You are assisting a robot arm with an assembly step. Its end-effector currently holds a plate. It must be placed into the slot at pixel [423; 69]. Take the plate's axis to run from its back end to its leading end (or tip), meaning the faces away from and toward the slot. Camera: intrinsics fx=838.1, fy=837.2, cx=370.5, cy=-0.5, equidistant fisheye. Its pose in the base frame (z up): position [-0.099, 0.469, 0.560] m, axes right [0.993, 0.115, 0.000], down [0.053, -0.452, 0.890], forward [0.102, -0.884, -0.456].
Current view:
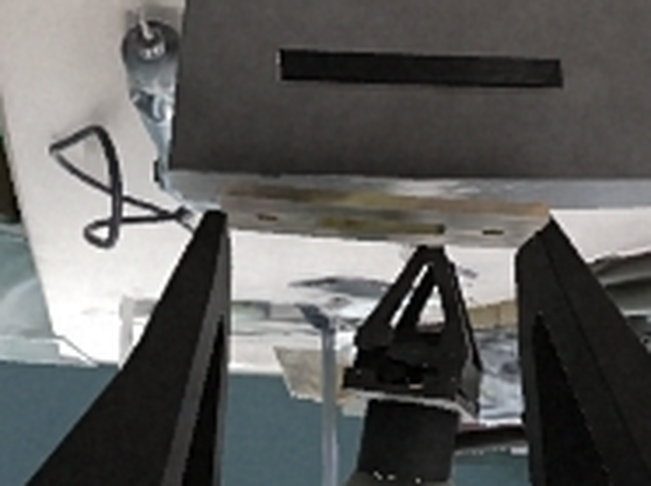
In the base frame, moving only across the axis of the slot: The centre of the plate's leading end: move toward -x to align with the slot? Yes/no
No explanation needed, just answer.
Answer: No

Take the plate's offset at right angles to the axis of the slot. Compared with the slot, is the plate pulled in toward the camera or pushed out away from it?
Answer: Pulled in

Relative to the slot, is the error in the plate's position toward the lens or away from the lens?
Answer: Toward the lens

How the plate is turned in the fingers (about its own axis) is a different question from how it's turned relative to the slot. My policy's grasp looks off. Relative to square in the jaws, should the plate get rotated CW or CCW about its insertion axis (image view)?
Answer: CCW

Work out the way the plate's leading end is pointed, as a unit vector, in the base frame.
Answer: [0.06, -1.00, 0.04]

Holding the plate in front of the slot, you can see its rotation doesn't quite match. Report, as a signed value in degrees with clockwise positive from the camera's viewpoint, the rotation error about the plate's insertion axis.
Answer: +3.0 degrees

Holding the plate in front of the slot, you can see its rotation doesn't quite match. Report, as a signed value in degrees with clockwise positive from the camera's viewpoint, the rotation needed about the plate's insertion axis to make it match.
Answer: -3.0 degrees

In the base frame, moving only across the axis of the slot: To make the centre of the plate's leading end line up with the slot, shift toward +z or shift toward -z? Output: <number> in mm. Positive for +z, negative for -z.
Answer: -30

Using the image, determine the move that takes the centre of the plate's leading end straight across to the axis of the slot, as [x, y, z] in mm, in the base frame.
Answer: [8.2, 0.4, -29.6]

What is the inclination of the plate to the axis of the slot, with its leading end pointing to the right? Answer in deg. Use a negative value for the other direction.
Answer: 1.6

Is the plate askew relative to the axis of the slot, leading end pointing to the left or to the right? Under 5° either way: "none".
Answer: none

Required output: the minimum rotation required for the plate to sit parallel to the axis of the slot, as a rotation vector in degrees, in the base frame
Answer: [2, 0, -1]
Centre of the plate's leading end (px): [376, 236]
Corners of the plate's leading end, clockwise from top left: [231, 217], [520, 237], [520, 249], [230, 229]
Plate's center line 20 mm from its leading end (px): [385, 202]
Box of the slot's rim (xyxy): [277, 49, 563, 88]
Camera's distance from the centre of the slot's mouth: 14.5 cm
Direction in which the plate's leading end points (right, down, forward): [-0.05, 0.49, 0.87]
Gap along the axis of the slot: 3 mm
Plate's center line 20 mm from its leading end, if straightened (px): [387, 208]
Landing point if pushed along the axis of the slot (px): [375, 238]
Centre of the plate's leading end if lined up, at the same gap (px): [424, 64]
